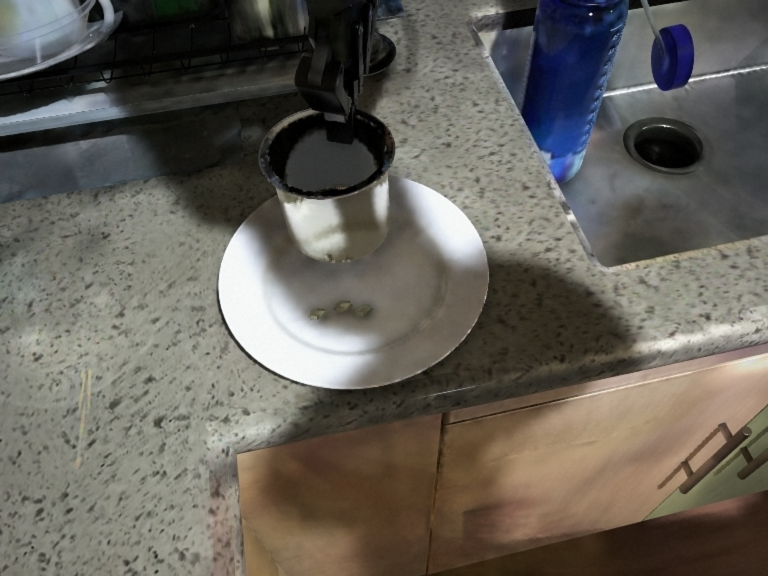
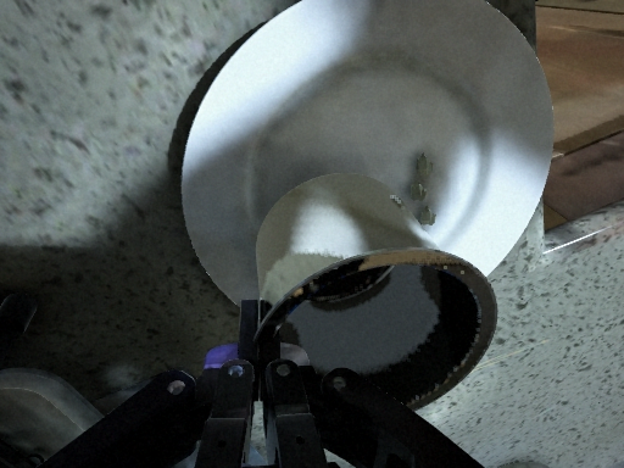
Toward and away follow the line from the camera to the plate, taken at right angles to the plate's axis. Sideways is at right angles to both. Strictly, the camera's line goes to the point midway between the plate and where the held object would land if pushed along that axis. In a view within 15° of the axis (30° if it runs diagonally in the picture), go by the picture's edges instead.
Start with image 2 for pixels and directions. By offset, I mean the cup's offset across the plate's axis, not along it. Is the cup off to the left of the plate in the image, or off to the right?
It's off to the left.

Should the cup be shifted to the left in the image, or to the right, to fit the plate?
It should be shifted to the right.
